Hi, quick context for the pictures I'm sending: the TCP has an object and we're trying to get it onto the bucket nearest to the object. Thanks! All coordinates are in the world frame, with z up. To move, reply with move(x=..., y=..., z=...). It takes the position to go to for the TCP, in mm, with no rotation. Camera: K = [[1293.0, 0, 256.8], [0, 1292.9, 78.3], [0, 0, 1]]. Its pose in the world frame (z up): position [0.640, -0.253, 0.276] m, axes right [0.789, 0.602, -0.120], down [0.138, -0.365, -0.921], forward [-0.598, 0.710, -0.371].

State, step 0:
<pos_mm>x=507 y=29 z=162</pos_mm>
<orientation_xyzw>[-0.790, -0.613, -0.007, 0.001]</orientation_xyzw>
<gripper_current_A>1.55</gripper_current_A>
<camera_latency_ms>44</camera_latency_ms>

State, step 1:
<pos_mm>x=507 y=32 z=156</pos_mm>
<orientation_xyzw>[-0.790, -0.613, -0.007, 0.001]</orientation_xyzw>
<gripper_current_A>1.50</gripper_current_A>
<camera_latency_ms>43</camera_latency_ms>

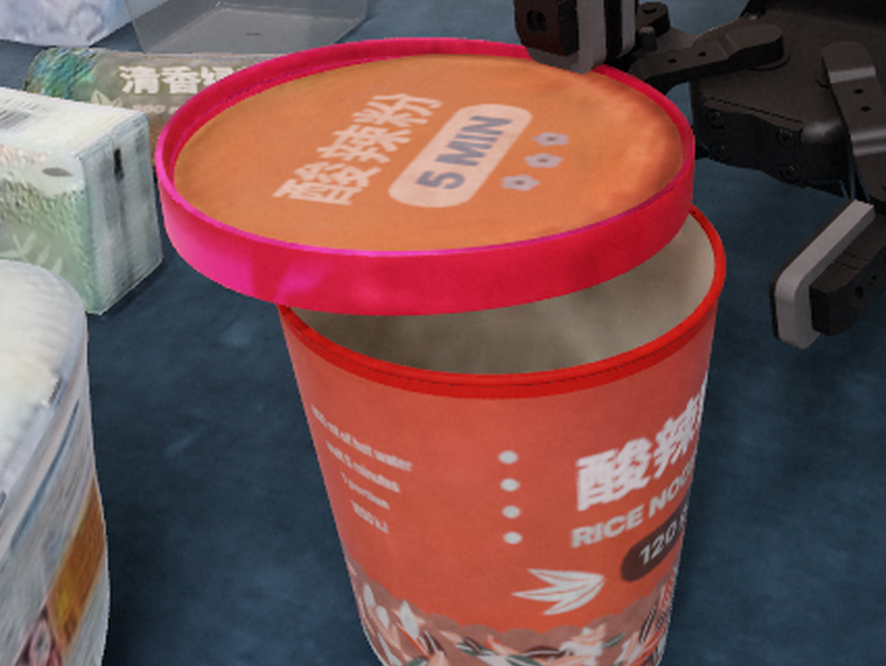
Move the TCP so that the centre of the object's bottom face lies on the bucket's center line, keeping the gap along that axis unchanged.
move(x=514, y=50, z=156)

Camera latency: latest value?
43 ms

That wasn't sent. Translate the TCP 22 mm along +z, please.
move(x=507, y=32, z=178)

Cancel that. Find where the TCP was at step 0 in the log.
x=507 y=29 z=162
